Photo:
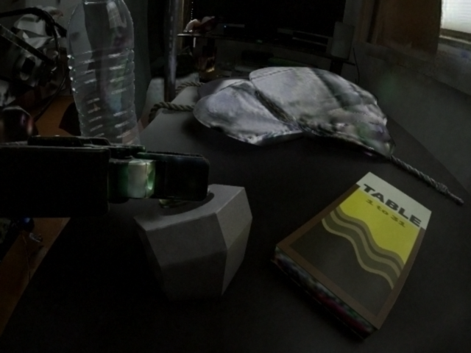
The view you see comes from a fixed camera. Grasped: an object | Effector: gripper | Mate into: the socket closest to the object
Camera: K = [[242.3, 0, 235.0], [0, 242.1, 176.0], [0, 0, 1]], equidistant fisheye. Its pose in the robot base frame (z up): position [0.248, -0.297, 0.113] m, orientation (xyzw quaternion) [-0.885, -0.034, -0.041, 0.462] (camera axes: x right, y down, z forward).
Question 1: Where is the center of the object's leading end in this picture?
[184, 199]
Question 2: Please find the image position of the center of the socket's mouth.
[185, 203]
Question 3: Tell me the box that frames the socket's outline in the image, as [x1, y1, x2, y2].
[157, 192, 214, 215]
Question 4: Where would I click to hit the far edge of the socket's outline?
[183, 196]
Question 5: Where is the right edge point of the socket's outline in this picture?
[213, 193]
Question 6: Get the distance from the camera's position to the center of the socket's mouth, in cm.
14.3 cm
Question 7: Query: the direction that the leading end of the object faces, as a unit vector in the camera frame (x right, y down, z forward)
[0.23, 0.95, 0.20]
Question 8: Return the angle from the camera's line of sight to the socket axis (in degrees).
75°
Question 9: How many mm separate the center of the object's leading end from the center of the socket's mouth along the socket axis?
1.8 mm
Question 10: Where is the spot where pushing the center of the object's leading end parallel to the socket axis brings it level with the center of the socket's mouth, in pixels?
[185, 202]
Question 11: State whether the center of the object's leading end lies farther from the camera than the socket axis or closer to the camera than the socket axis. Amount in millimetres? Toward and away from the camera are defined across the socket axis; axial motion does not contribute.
Can't tell exactly from this view: somewhere between 4.0 mm closer and 6.0 mm farther. I'd look again from closer, or from another side.
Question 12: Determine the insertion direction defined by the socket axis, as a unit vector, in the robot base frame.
[0.36, -0.36, -0.86]
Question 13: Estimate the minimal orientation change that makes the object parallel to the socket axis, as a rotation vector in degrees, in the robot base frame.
[1, -1, 1]
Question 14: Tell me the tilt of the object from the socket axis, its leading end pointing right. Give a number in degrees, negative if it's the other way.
-2
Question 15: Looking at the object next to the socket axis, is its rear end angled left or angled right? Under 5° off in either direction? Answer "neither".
neither
